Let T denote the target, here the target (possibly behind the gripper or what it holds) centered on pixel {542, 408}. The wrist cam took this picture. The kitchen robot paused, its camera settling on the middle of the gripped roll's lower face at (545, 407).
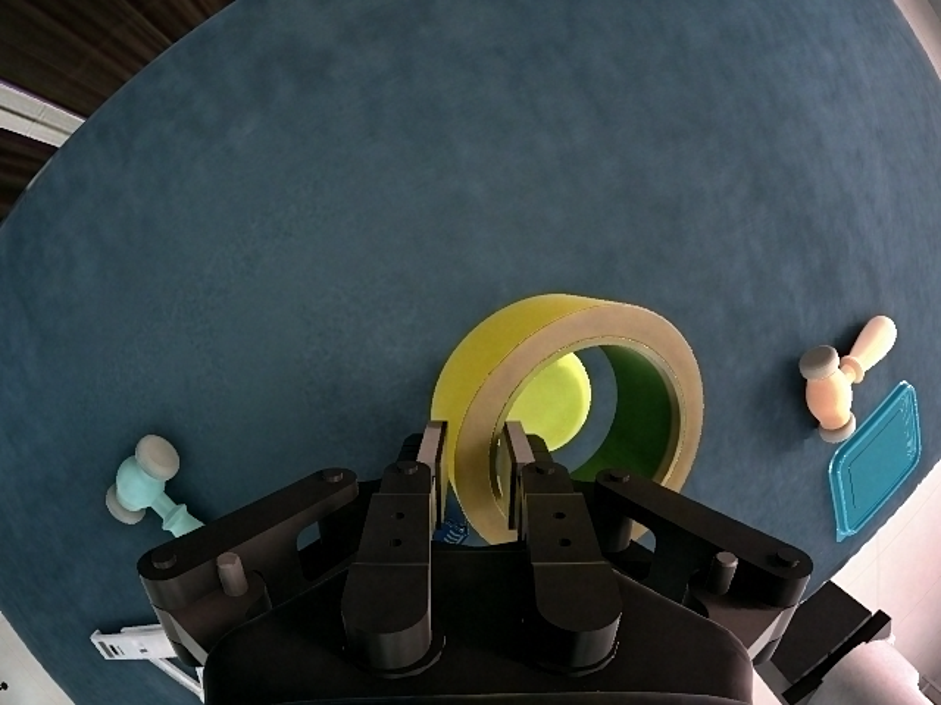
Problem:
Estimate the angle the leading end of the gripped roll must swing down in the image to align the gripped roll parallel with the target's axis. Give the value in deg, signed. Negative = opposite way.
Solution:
5
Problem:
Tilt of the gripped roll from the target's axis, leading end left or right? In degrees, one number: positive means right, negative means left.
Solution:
-11
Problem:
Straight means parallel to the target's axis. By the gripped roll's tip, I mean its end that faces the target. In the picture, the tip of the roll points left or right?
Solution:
left
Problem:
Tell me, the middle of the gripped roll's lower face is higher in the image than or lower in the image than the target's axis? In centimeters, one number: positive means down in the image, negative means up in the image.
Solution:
-0.32
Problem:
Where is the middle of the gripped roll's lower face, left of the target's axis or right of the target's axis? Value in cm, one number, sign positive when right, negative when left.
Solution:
-0.09
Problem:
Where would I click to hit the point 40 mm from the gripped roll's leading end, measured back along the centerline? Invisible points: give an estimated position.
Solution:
(586, 439)
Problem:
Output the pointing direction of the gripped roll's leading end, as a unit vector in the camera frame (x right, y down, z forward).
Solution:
[-0.23, -0.18, 0.96]
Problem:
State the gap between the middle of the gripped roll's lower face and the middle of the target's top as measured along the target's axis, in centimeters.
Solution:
1.14 cm
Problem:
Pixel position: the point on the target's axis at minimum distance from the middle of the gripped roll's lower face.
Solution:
(547, 414)
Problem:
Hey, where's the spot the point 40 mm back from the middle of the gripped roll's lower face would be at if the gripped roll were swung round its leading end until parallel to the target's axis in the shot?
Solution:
(567, 432)
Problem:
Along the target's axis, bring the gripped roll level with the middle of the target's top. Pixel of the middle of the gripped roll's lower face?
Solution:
(541, 402)
